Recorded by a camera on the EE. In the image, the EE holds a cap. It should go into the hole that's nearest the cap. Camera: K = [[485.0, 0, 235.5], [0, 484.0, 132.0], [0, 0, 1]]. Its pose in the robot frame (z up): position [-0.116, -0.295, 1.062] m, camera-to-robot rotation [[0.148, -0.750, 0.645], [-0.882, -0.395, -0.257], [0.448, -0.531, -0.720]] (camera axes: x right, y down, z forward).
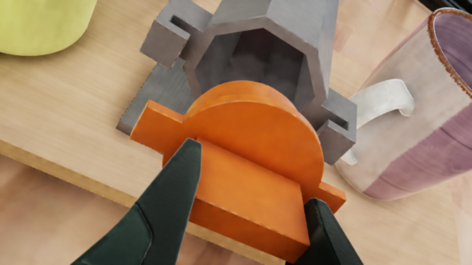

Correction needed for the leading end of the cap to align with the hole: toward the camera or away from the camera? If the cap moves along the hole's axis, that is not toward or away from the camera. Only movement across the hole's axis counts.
Toward

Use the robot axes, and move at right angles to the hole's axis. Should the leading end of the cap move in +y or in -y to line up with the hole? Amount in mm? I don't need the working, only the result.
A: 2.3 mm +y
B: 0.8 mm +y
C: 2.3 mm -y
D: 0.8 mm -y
A

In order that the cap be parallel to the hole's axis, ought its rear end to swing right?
No

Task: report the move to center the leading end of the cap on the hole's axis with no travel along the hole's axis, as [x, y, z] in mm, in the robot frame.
[0.9, 2.3, 4.1]

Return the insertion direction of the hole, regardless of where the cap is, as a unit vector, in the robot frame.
[0.98, -0.14, -0.14]

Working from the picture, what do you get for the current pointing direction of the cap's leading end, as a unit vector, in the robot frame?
[0.95, 0.00, -0.31]

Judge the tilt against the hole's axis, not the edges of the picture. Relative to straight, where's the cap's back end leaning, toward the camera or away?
It's leaning toward the camera.

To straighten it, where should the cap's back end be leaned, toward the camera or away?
It should be leaned away from the camera.
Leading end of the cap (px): (242, 129)
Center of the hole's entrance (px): (253, 83)
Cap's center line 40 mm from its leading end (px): (243, 214)
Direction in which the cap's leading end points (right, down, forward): [0.00, -0.55, 0.84]
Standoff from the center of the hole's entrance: 20.3 mm
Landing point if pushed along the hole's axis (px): (253, 95)
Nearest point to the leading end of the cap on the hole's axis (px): (242, 117)
